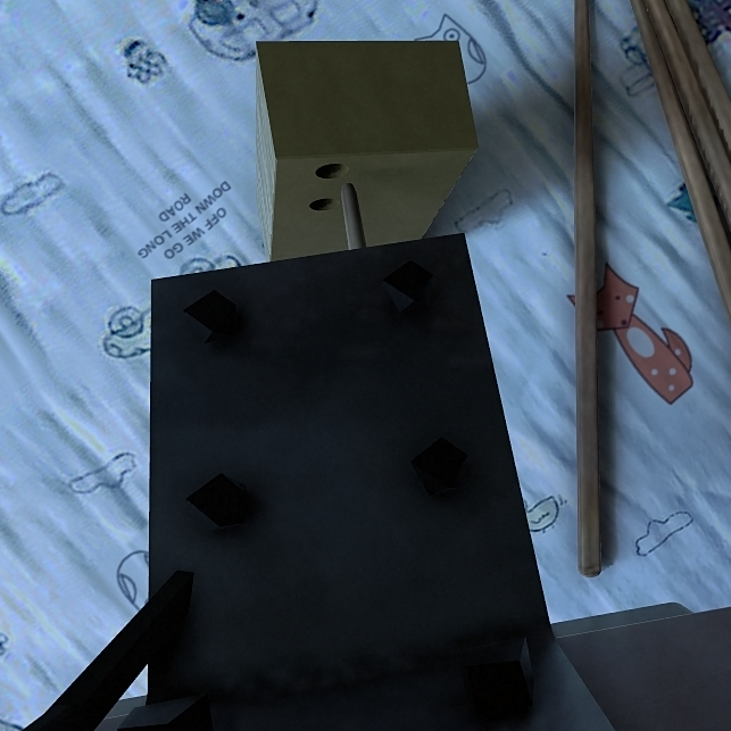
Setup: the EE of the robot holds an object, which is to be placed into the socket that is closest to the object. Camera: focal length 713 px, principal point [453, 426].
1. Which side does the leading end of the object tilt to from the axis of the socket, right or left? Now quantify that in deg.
Right, 1°
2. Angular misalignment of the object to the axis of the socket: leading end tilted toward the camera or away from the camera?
Away
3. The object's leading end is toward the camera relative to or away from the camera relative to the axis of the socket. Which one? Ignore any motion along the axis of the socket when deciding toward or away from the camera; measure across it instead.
Away
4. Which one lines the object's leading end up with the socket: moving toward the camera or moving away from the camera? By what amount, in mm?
Toward, 1.7 mm
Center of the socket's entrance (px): [332, 171]
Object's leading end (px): [347, 186]
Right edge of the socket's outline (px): [348, 169]
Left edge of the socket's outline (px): [315, 173]
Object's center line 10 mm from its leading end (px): [354, 225]
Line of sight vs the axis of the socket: 66°
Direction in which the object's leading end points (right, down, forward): [-0.17, -0.97, 0.18]
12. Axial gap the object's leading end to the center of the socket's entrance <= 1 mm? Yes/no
No
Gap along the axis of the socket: 3.3 mm
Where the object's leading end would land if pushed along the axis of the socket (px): [345, 172]
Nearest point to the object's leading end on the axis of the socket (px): [334, 185]
